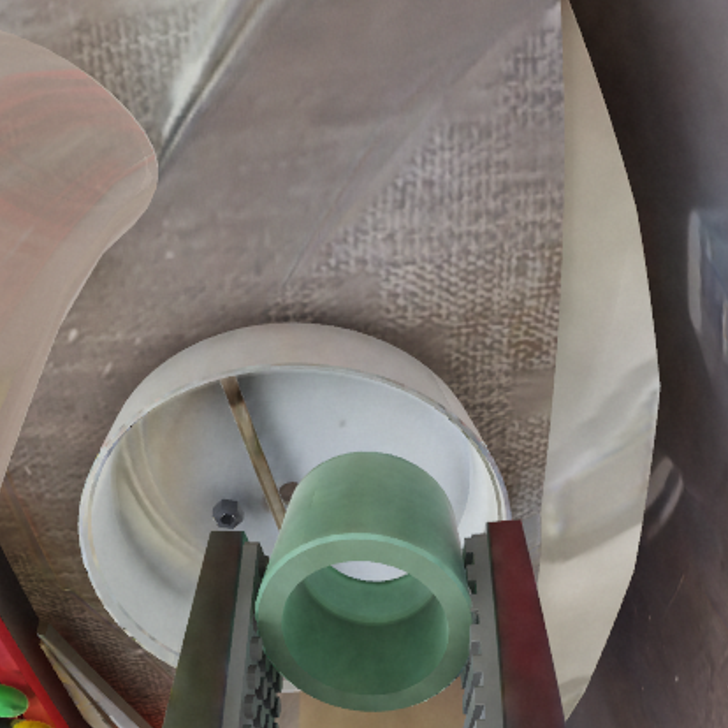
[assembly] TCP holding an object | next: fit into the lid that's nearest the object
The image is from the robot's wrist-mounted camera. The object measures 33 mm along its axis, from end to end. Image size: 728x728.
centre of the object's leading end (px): (371, 525)
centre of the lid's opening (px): (294, 561)
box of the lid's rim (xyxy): [83, 370, 507, 687]
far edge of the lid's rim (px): (309, 689)
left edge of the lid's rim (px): (87, 566)
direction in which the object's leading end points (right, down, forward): [0.10, -0.15, 0.98]

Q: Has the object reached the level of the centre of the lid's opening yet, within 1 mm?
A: no
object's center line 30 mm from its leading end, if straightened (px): (392, 661)
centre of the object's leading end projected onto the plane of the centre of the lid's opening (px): (361, 460)

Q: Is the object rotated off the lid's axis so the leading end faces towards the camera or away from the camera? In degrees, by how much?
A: away, 14.3 degrees

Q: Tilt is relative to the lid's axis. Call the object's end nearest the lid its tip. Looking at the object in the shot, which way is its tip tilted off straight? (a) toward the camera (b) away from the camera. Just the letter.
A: b

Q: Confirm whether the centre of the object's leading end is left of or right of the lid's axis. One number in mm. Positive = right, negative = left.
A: +15

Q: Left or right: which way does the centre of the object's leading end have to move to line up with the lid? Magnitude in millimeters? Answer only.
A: left, 15 mm

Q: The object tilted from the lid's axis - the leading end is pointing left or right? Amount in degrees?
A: right, 6.6 degrees

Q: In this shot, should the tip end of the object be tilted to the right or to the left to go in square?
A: It should be tilted to the left.

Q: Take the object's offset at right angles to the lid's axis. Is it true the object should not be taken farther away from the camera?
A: No
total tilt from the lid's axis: 15.8 degrees
